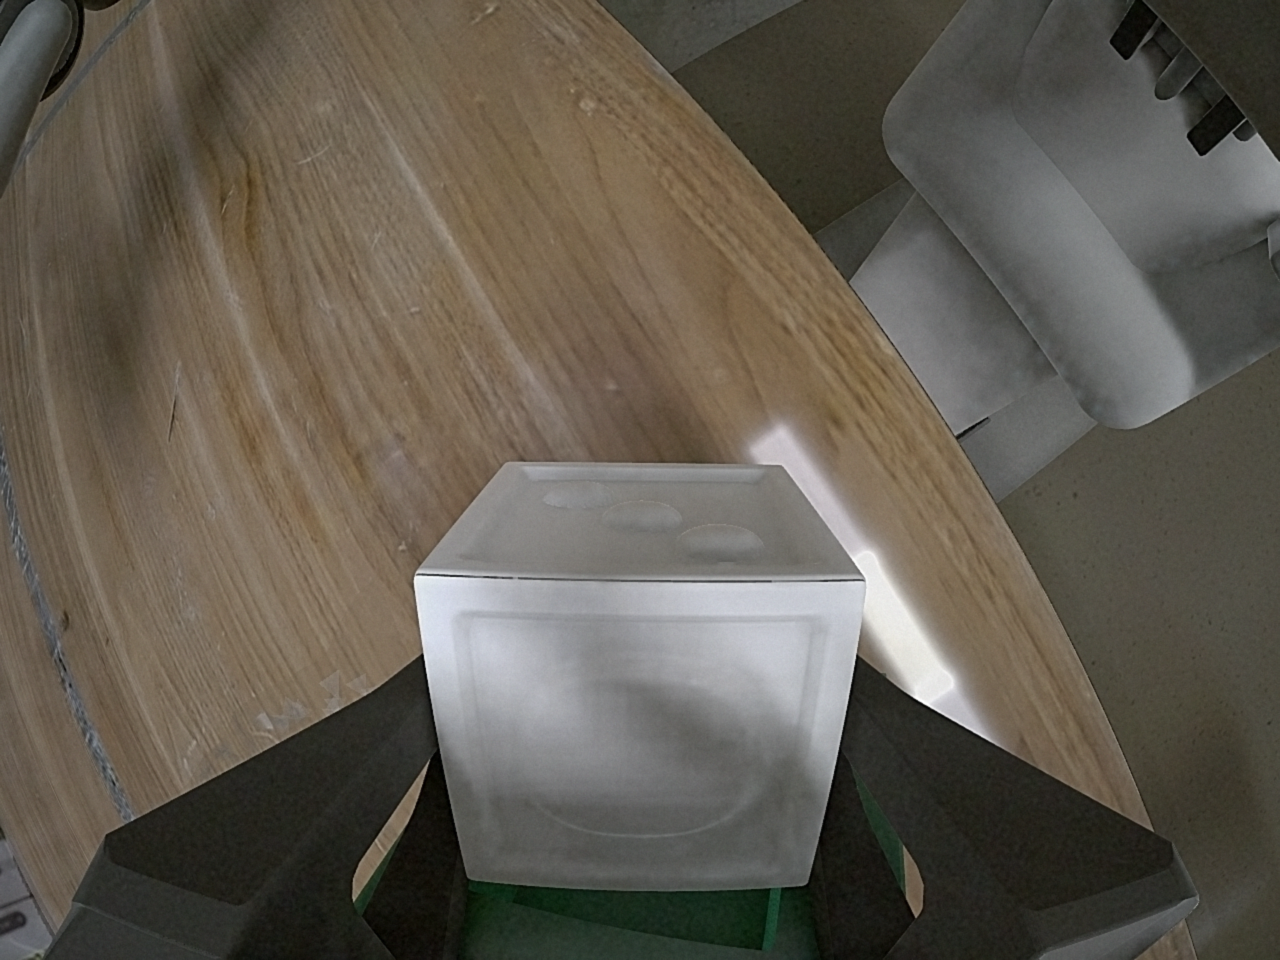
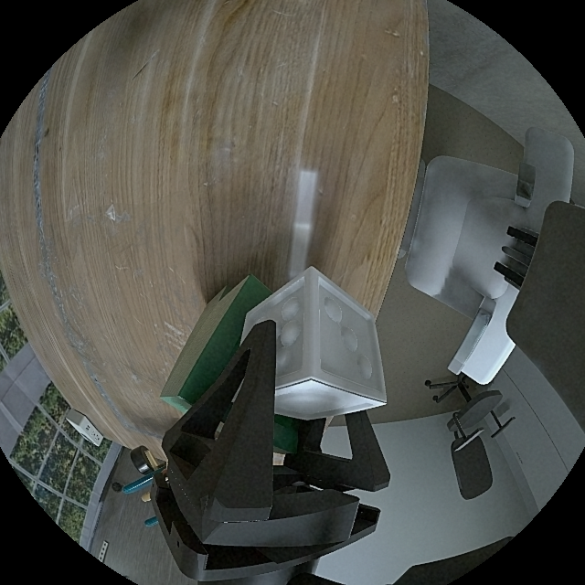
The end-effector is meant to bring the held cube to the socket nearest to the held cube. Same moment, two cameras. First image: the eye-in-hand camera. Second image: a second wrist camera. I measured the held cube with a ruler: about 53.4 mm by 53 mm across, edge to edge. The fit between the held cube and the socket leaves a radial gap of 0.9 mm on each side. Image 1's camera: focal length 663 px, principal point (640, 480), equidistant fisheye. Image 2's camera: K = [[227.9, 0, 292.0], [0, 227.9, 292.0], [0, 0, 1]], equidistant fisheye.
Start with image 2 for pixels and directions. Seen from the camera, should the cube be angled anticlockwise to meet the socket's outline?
No

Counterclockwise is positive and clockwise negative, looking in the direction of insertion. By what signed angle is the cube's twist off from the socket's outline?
+13°

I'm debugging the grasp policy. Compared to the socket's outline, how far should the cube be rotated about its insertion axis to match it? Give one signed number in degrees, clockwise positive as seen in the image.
13°

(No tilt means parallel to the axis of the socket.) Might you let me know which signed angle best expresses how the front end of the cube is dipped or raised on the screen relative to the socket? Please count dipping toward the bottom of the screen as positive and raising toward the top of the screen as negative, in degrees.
+4°

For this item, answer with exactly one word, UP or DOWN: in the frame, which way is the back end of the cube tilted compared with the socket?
UP

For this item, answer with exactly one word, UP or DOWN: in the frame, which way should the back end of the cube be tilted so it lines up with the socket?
DOWN

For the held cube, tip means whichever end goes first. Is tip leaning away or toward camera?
toward

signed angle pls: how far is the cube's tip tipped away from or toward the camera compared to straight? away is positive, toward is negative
-3°
